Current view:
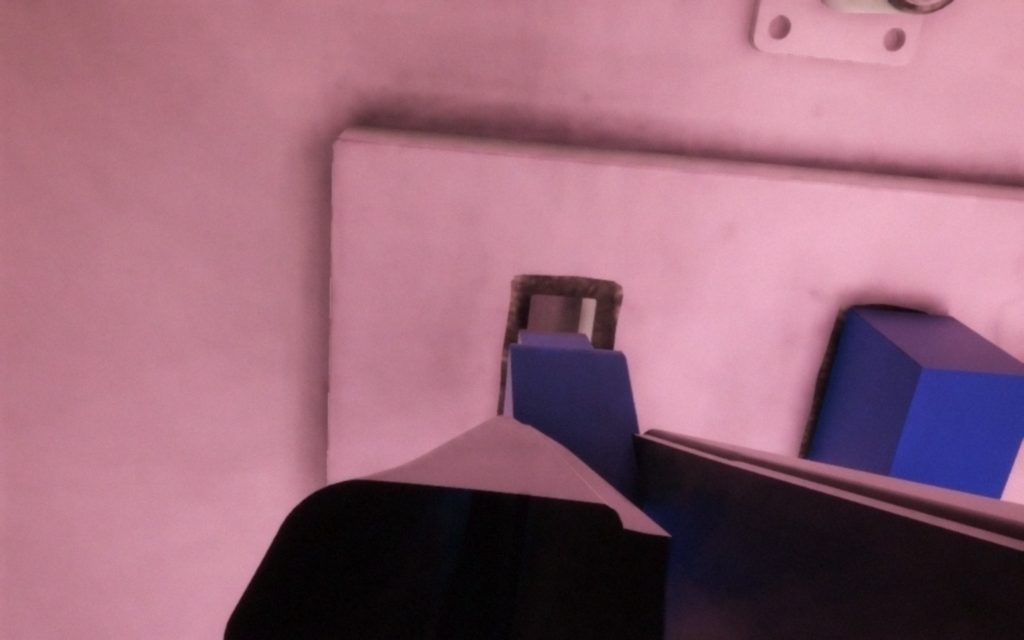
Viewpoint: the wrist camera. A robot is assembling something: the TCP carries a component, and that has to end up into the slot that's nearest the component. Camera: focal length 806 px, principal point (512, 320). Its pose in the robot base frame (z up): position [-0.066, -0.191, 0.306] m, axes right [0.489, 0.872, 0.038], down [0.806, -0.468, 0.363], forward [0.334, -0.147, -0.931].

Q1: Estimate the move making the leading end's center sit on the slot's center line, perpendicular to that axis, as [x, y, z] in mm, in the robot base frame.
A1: [1.7, 1.4, 0.0]
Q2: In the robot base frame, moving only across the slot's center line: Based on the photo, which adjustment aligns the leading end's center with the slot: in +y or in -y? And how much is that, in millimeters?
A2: +y, 1 mm
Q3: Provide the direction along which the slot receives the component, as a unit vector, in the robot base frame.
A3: [0.00, 0.00, -1.00]
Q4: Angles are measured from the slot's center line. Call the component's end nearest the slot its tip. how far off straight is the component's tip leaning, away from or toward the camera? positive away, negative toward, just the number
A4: +7°
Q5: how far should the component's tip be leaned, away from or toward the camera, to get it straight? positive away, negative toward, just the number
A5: -7°
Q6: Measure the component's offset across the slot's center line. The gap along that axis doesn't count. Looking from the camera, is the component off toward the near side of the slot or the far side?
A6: Near side
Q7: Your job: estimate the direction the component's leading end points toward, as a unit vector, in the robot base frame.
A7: [0.11, -0.07, -0.99]
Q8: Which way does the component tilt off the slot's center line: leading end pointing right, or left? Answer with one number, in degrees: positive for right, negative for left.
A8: -2
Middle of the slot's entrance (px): (554, 377)
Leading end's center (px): (543, 423)
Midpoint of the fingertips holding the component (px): (559, 472)
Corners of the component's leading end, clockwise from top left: (518, 329), (586, 333), (567, 511), (503, 507)
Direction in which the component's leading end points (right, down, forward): [-0.05, -0.24, 0.97]
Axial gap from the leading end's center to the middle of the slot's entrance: 12 mm
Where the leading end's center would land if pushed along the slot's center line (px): (535, 371)
